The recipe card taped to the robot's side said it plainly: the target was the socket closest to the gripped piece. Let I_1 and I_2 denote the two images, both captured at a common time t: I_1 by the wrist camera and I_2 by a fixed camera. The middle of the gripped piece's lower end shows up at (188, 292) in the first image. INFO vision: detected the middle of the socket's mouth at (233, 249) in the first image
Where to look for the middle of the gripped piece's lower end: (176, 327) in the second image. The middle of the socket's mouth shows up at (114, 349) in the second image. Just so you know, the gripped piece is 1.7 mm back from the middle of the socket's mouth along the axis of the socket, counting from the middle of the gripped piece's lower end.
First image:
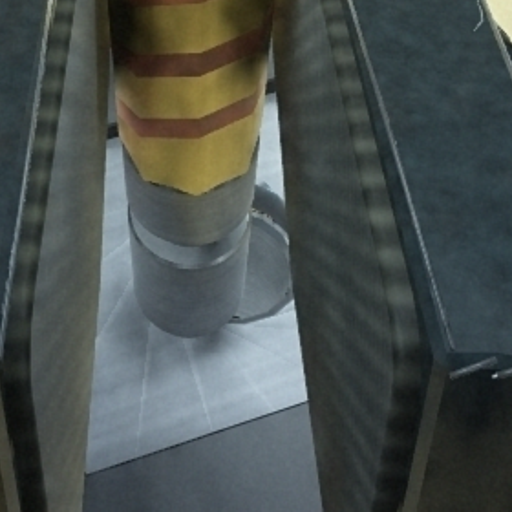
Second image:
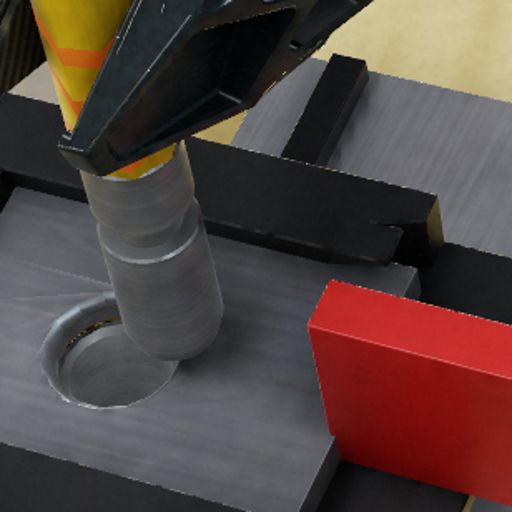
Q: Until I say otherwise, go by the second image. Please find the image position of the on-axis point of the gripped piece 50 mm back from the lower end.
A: (103, 46)
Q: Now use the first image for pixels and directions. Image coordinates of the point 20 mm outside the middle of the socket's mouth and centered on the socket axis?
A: (238, 162)
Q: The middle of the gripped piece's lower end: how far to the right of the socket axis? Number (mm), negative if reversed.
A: -4.9
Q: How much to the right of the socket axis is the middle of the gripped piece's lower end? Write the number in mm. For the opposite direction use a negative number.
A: -4.9
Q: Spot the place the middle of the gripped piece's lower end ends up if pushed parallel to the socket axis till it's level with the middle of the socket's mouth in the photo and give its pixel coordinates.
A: (188, 299)
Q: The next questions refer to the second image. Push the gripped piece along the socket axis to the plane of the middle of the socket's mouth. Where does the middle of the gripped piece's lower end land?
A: (179, 336)
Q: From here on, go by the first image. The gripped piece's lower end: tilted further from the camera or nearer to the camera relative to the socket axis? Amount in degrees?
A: 0°
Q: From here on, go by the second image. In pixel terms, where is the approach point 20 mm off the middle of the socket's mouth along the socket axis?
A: (85, 245)
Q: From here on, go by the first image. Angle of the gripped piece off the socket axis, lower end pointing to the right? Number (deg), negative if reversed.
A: -1
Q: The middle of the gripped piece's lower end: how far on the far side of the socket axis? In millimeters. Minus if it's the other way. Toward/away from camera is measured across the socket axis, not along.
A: -6.1
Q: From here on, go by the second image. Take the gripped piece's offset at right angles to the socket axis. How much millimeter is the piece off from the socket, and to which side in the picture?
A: 7.8 mm to the right
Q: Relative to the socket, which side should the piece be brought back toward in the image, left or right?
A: Left
